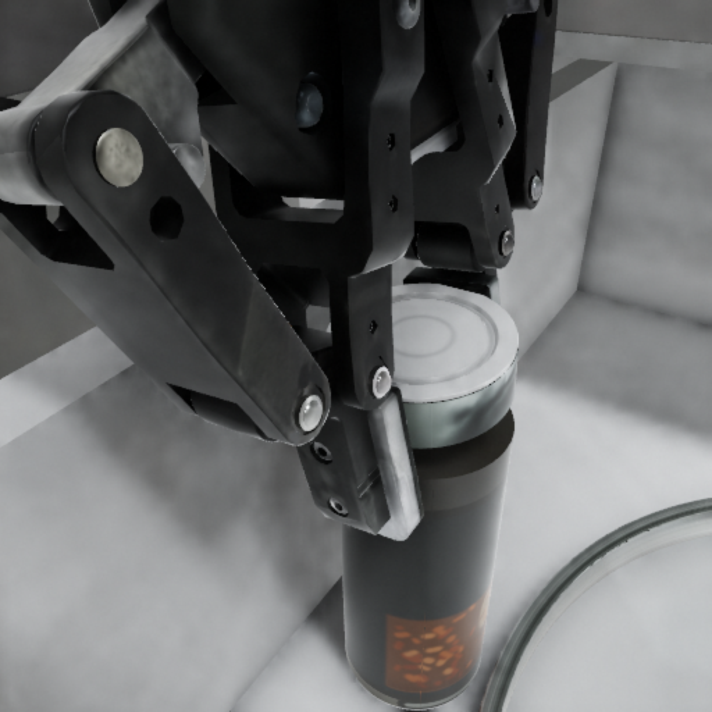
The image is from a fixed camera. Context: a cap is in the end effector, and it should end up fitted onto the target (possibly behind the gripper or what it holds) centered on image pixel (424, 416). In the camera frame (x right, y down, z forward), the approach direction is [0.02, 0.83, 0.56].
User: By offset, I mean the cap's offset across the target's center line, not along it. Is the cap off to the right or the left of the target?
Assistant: It's off to the left.
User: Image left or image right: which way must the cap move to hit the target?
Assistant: Image right
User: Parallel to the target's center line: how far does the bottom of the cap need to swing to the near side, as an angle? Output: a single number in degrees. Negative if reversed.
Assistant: 4
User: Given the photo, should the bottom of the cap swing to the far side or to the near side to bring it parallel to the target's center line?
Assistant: Near side
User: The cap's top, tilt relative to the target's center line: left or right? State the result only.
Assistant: Left
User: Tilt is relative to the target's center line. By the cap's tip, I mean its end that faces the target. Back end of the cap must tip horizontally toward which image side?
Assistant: Right
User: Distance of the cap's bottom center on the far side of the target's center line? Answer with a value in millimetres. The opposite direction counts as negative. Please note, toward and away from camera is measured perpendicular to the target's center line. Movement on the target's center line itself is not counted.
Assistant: 0.2
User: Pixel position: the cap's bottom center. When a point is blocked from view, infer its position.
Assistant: (421, 382)
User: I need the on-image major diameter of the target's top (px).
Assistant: 179 px
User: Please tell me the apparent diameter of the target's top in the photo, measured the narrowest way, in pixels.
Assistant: 113 px
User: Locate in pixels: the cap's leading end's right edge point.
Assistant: (515, 382)
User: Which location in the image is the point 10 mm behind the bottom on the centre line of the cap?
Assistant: (420, 345)
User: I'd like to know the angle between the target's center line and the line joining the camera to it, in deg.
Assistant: 51°
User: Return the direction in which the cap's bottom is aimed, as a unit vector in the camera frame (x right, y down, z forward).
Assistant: [0.08, 0.79, 0.61]
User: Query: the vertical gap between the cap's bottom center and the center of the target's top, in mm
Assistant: 9.3 mm
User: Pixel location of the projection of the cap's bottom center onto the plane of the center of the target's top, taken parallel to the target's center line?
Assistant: (419, 415)
